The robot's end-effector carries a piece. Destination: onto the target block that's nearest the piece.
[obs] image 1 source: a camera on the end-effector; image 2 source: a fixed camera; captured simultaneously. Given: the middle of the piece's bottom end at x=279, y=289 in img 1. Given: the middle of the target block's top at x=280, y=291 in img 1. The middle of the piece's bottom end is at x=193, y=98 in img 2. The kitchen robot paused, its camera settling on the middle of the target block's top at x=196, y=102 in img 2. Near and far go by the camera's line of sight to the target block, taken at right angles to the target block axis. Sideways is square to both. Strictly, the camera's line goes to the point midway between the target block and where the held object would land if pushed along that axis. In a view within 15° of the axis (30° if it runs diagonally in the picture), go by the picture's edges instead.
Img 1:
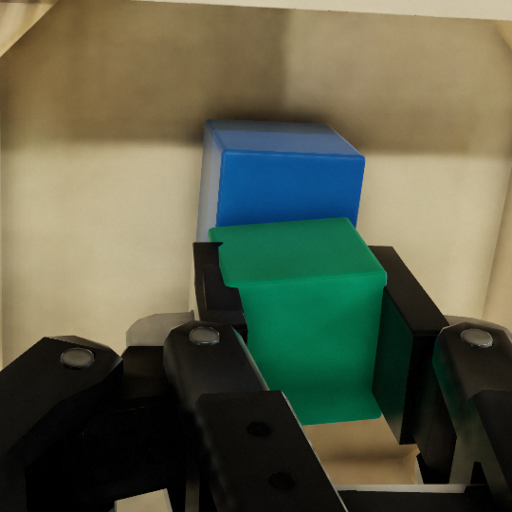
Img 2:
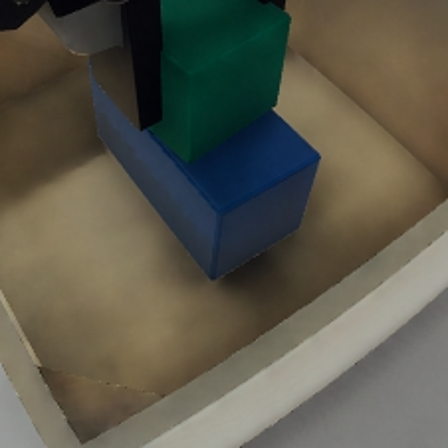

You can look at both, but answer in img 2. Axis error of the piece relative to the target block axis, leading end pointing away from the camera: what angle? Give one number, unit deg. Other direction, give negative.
0
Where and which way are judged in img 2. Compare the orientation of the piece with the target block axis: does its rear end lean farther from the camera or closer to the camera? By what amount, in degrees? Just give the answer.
0°
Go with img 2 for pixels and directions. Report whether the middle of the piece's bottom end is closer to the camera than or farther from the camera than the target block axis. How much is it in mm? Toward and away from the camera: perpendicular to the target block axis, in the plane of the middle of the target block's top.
Farther, 1 mm
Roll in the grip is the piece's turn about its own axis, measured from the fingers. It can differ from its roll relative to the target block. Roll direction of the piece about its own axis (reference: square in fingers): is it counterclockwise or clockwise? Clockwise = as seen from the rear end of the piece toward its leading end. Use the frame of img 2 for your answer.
Counterclockwise
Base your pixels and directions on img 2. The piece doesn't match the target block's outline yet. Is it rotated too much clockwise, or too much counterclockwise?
It's rotated too much counterclockwise.
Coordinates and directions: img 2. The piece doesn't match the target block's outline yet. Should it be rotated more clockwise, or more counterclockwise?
It should be rotated more clockwise.
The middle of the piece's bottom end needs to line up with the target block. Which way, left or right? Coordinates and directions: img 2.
Right
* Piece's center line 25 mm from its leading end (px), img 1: x=303, y=346
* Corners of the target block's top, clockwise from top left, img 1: x=221, y=149, x=368, y=156, x=332, y=416, x=200, y=414
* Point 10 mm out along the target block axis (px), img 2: x=196, y=72
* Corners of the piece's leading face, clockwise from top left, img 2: x=108, y=93, x=196, y=42, x=278, y=105, x=188, y=166
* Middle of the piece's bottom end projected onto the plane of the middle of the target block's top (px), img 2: x=193, y=100
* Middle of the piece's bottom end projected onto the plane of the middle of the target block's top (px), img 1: x=279, y=287
